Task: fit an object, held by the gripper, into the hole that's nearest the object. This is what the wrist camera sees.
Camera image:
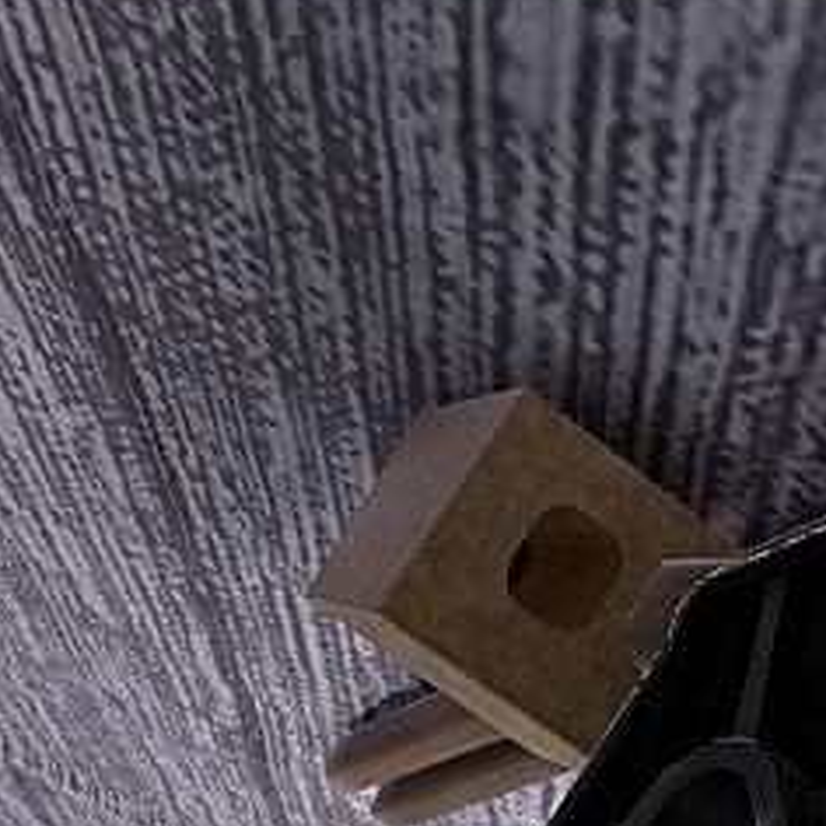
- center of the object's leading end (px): (670, 626)
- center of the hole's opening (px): (566, 568)
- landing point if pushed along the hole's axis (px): (556, 608)
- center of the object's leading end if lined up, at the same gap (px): (680, 577)
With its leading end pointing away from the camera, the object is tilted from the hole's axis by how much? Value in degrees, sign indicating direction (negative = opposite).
-11
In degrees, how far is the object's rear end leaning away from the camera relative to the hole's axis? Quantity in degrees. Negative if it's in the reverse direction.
11
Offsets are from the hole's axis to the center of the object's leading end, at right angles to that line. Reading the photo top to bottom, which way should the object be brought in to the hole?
Toward the top
